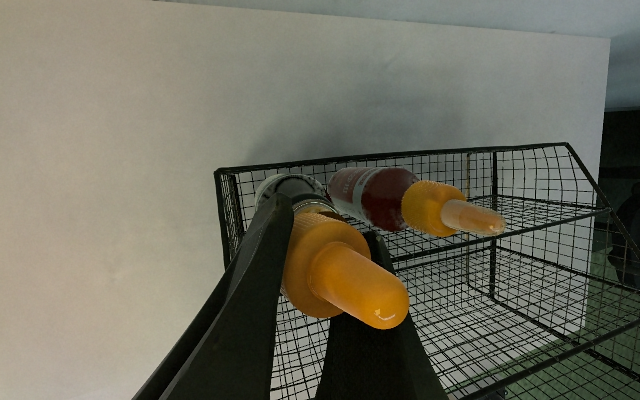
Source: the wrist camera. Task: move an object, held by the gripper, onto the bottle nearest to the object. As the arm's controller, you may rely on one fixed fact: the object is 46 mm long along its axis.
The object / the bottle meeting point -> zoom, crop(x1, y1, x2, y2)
crop(190, 110, 450, 370)
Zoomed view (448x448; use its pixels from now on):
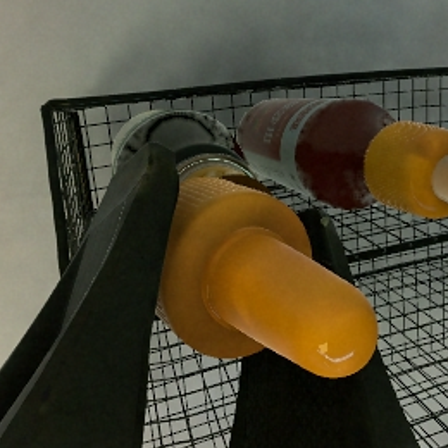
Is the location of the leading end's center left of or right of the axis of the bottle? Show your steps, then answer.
Leading end at (202, 249), bottle at (232, 224)
Gap along the axis ≈ 9.5 mm
Pushed straight on, it lands at (193, 236)
Its miss has a component of 39.2 px left
Scale that way ≈ 3.94 px/mm
Offset = 39.2 / 3.94 = 9.9 mm
Answer: Left
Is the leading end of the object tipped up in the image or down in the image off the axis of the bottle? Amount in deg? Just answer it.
4° down
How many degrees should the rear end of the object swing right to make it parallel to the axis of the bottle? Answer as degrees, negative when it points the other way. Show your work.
Leading end at (202, 249)
30 mm back along its center line: (277, 301)
If it were straight, that would be at (249, 321)
The difference has a component of 29.4 px right
At about 6.31 px/mm, that's 29.4 / 6.31 = 4.7 mm
Its rear end leans asin(4.7 / 30) = 9° that way, so its leading end points left
Answer: -9
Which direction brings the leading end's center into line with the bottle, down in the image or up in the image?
Up
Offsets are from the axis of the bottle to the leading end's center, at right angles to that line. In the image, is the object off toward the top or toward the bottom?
Bottom
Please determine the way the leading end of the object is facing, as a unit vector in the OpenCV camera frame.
[-0.43, -0.04, 0.90]
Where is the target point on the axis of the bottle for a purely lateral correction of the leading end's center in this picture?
(245, 236)
